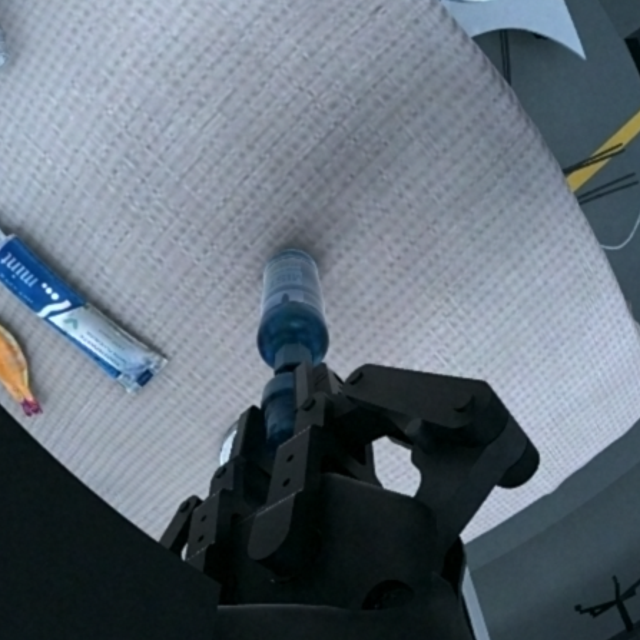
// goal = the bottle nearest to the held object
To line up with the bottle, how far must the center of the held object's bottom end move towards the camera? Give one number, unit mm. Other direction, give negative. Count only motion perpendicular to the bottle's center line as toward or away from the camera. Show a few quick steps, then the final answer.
Leading end at (290, 396), bottle at (293, 378)
Gap along the axis ≈ 15.2 mm
Pushed straight on, it lands at (290, 376)
Its miss has a component of 1.8 px towards the camera
Scale that way ≈ 1.73 px/mm
Offset = 1.8 / 1.73 = 1.0 mm
Answer: -1.0
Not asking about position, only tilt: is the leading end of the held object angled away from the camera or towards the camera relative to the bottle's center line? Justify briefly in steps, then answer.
If it were straight, the held object would be seen about 38° from end-on
It's seen about 27° from end-on
Its rear end leans 38 - 27 = 11° towards the camera, so its leading end points away from the camera
Answer: Away
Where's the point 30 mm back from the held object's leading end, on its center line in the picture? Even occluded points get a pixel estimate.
(289, 432)
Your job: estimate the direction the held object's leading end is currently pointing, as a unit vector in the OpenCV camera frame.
[0.04, -0.25, 0.97]
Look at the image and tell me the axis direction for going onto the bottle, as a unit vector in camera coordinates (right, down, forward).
[0.02, -0.42, 0.91]
